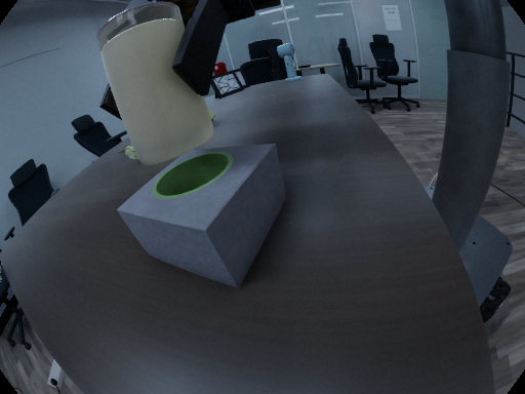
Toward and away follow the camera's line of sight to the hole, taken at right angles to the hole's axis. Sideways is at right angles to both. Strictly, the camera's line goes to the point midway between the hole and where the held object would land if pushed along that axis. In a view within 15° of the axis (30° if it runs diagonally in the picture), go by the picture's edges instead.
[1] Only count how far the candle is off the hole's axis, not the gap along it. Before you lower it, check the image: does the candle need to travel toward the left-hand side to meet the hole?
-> No

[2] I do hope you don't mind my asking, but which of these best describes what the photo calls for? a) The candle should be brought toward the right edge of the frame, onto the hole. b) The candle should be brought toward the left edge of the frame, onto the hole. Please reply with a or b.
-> a

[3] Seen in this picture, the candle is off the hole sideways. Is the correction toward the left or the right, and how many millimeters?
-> Toward the right, 1.9 mm
